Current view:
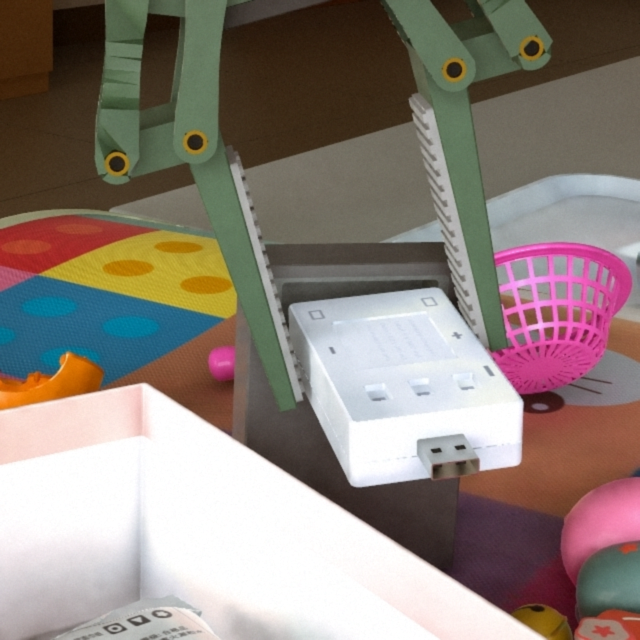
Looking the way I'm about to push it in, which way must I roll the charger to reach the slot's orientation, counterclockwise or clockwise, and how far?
Clockwise, 5°.
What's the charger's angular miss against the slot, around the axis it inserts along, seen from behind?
5 degrees counterclockwise
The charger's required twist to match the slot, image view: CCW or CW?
CW
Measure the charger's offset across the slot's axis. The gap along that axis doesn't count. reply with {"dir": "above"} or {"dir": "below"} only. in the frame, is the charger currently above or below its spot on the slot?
{"dir": "below"}
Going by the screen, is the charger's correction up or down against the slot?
The correction is up on the screen.
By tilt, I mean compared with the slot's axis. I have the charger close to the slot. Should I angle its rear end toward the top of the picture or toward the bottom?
Top
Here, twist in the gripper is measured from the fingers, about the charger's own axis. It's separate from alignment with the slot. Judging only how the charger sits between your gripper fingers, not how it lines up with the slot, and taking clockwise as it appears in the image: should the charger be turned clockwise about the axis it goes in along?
No
